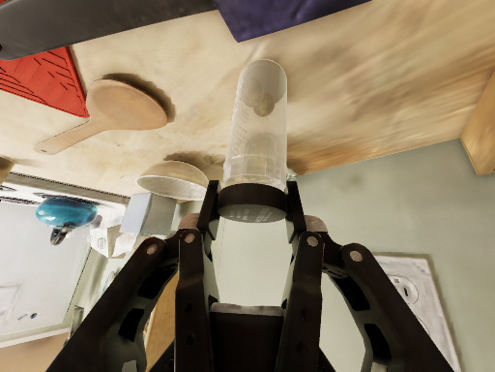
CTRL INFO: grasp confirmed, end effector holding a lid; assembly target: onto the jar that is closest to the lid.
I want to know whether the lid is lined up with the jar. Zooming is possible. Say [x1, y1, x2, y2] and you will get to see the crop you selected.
[180, 110, 320, 250]
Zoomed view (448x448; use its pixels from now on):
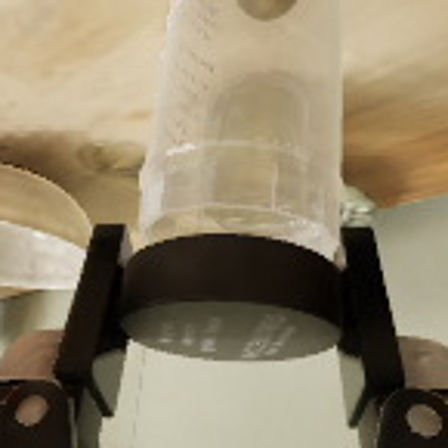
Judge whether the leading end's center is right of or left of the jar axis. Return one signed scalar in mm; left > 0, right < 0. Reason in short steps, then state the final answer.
Leading end at (232, 281), jar at (236, 246)
Gap along the axis ≈ 5.7 mm
Pushed straight on, it lands at (233, 257)
Its miss has a component of 1.8 px left
Scale that way ≈ 4.33 px/mm
Offset = 1.8 / 4.33 = 0.4 mm
So: 0.4
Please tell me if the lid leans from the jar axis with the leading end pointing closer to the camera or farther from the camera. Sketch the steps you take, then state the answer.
If it were straight, the lid would be seen about 74° from end-on
It's seen about 69° from end-on
Its tail end leans 74 - 69 = 5° closer to the camera, so its leading end points farther from the camera
So: farther
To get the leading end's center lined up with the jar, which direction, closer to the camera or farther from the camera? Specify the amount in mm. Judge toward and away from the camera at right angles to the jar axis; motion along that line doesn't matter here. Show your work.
Leading end at (232, 281), jar at (236, 246)
Gap along the axis ≈ 5.7 mm
Pushed straight on, it lands at (233, 257)
Its miss has a component of 11.9 px farther from the camera
Scale that way ≈ 1.43 px/mm
Offset = 11.9 / 1.43 = 8.3 mm
So: 8.3 mm closer
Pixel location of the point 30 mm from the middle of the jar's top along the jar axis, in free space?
(228, 385)
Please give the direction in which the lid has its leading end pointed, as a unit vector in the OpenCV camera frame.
[0.06, -0.90, 0.43]
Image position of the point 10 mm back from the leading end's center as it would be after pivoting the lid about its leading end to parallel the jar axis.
(229, 323)
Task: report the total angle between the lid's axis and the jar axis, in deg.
5
